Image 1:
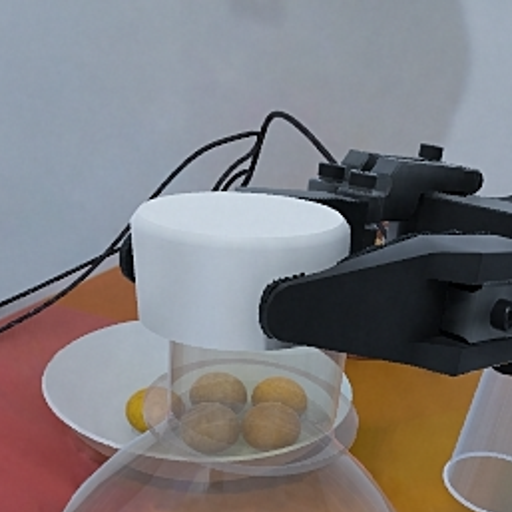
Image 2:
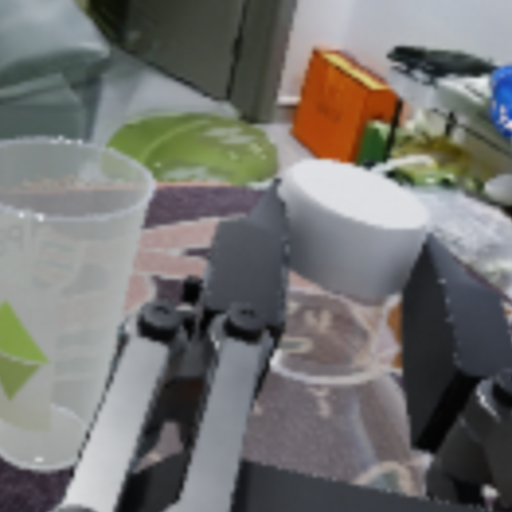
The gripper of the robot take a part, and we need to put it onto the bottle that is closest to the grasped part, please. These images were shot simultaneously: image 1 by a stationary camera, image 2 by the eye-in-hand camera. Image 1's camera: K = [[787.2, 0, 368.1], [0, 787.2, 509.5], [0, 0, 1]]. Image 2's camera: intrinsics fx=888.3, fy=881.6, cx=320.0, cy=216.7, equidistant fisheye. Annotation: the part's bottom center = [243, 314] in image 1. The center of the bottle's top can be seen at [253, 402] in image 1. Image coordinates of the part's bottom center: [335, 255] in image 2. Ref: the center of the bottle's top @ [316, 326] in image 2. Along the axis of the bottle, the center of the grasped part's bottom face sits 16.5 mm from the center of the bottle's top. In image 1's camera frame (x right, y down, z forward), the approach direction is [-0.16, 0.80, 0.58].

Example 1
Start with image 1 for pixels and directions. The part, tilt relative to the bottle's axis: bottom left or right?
right

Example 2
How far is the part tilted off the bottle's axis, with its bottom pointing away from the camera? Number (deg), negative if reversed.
-4.6

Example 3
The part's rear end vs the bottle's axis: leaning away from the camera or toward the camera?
away
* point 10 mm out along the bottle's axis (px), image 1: [258, 349]
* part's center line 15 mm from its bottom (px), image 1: [242, 215]
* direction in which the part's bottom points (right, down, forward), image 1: [-0.07, 0.85, 0.53]
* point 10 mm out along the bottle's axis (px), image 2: [325, 287]
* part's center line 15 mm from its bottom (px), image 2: [359, 194]
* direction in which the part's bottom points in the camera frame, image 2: [-0.32, 0.86, 0.38]
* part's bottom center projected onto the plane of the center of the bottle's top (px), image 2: [319, 319]
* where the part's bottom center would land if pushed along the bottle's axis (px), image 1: [237, 404]
